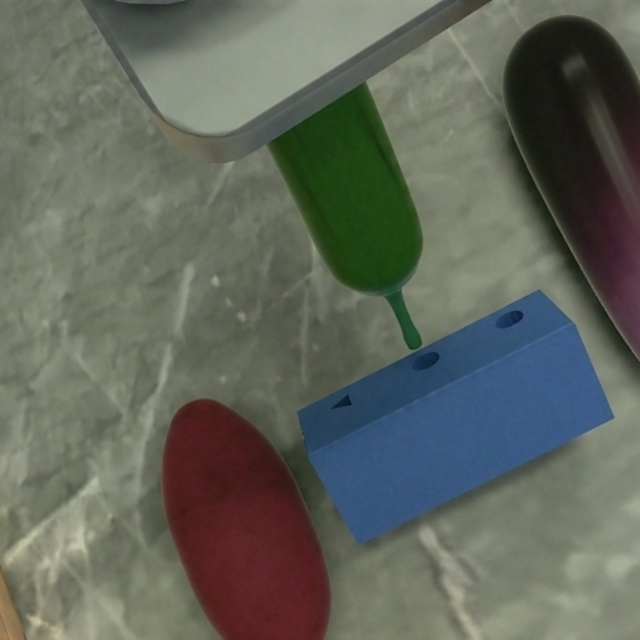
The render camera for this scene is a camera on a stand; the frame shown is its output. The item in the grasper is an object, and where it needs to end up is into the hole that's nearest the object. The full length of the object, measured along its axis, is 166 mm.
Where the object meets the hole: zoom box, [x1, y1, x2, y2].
[360, 260, 490, 390]
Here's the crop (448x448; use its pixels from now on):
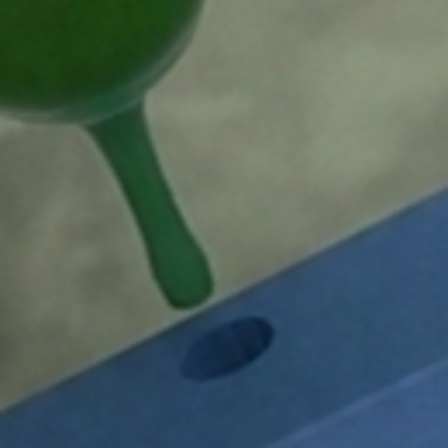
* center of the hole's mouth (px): (227, 348)
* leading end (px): (190, 292)
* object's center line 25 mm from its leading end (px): (91, 69)
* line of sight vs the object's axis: 50°
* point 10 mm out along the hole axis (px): (177, 248)
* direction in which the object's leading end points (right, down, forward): [0.37, 0.71, 0.60]
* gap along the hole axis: 3.7 mm
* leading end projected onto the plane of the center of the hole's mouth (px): (208, 329)
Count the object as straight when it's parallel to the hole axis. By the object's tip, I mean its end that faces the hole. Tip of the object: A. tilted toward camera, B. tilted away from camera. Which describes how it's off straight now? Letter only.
B
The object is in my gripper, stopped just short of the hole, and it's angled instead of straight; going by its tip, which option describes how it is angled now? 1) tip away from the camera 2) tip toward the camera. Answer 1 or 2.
1
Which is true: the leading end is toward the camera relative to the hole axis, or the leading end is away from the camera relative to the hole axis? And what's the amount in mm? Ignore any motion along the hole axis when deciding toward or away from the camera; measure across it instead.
away, 4.9 mm
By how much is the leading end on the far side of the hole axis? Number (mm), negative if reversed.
4.9
